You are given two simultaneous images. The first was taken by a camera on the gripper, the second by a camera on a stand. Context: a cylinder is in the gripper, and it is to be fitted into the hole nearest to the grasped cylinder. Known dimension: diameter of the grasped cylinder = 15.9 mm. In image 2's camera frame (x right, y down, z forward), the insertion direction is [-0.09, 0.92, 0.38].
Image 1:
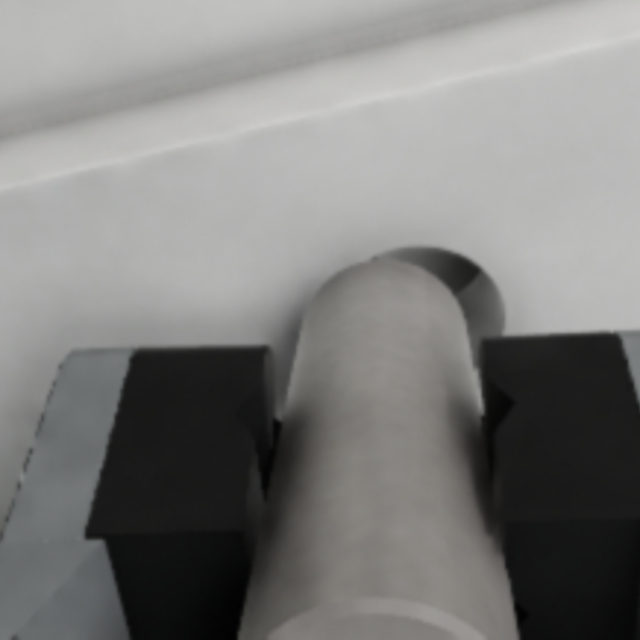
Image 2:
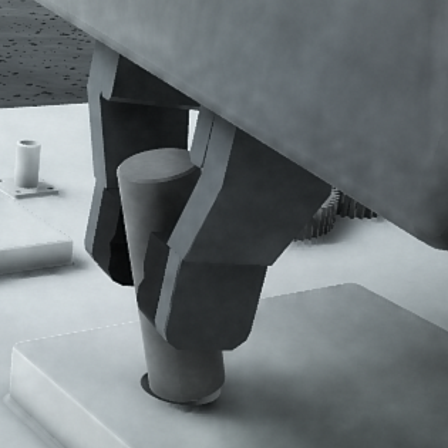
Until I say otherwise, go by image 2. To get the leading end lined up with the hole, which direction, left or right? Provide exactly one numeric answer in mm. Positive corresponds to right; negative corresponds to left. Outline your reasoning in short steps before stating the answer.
Leading end at (187,381), hole at (180,385)
Gap along the axis ≈ 2.6 mm
Pushed straight in, it lands at (185,392)
Its miss has a component of 6.3 px right
Scale that way ≈ 4.76 px/mm
Offset = 6.3 / 4.76 = 1.3 mm
Answer: -1.3

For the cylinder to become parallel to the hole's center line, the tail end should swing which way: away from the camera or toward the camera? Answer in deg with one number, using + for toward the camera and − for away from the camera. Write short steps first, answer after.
If it were straight, the cylinder would be seen about 63° from end-on
It's seen about 57° from end-on
Its tail end leans 63 - 57 = 6° toward the camera, so its leading end points away from the camera
Answer: -6

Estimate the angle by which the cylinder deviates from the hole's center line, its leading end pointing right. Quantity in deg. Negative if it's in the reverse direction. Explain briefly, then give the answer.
Leading end at (187,381)
30 mm back along its center line: (170,254)
If it were straight, that would be at (205,247)
The difference has a component of 33.8 px left
At about 5.06 px/mm, that's 33.8 / 5.06 = 6.7 mm
Its tail end leans asin(6.7 / 30) = 13° that way, so its leading end points right
Answer: 13

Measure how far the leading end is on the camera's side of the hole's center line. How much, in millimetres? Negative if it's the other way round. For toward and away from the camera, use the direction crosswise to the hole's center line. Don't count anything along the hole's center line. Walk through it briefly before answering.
Image 2: leading end at (187,381), hole at (180,385)
Image 1: leading end at (383,337), hole at (418,320)
Let g be the gap along the axis, d the offset away from image 2's camera, and s the offset to the right in image 2
s ≈ 1.3 mm
In image 2 it looks 0.9 mm out along the axis: 0.89 g + 0.45 d = 0.9
In image 1 it looks -3.4 mm across the axis (right is positive): 0.88 d - 0.47 s = -3.4
Solving: g = 2.6 mm, d = -3.2 mm
Answer: 3.2
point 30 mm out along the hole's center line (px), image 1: (433,582)
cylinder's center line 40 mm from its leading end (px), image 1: (378,622)
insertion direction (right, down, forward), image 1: [0.01, -0.40, 0.92]
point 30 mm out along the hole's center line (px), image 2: (197,253)
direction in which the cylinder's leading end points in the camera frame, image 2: [0.15, 0.88, 0.46]
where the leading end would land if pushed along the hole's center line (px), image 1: (383,320)

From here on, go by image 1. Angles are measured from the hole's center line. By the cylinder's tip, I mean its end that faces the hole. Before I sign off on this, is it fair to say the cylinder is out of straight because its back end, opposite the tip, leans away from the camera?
No

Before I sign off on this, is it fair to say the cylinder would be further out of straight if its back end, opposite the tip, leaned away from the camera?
No
